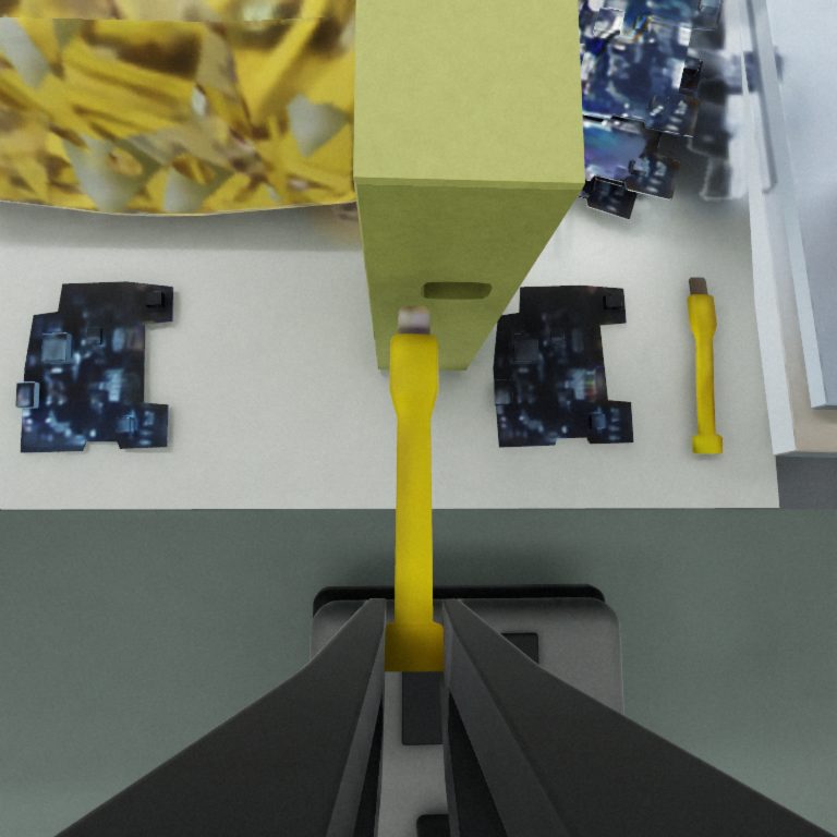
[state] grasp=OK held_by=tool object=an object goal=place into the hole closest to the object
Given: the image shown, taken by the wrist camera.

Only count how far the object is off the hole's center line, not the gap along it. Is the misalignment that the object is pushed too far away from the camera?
No

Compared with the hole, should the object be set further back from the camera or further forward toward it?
Further back

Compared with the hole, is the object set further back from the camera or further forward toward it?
Further forward

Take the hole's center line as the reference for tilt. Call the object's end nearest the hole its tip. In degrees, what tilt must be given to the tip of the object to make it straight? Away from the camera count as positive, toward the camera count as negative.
-14°

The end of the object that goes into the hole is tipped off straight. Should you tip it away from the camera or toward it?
toward

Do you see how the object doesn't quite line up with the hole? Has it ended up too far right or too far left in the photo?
It's ended up too far left.

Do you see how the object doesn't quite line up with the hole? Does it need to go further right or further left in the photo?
It needs to go further right.
